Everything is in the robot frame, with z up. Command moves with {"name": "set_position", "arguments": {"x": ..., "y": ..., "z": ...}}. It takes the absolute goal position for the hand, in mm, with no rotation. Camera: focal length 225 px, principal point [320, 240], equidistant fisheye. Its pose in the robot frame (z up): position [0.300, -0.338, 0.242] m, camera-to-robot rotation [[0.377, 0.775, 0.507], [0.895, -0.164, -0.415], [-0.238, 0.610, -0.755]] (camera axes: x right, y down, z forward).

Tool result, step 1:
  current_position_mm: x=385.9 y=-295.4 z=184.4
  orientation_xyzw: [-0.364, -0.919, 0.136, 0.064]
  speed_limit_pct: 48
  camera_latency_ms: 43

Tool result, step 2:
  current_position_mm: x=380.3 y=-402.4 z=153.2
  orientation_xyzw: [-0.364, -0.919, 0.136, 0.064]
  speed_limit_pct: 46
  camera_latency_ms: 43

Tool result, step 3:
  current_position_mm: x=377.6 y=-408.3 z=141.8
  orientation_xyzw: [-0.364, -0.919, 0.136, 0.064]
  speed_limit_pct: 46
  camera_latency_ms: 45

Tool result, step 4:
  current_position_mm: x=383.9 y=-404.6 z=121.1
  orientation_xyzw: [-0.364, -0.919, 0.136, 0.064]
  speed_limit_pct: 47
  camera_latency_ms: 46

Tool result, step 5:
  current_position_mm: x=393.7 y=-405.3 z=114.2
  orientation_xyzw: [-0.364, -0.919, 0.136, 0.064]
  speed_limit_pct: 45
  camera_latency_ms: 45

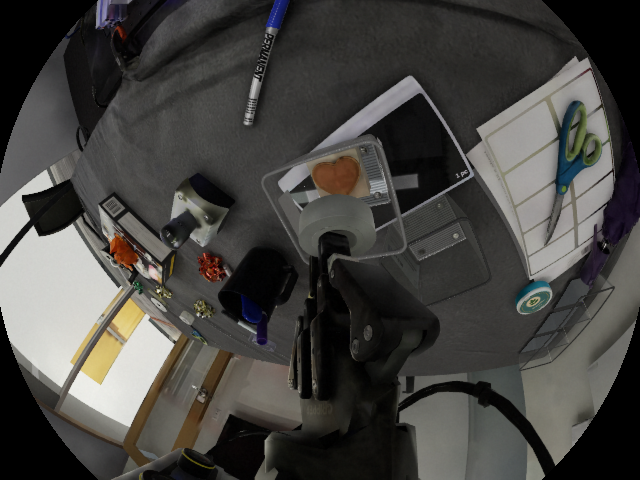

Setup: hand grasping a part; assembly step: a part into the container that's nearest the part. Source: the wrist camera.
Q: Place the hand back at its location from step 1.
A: {"name": "set_position", "arguments": {"x": 385.9, "y": -295.4, "z": 184.4}}
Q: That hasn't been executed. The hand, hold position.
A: {"name": "set_position", "arguments": {"x": 393.7, "y": -405.3, "z": 114.2}}
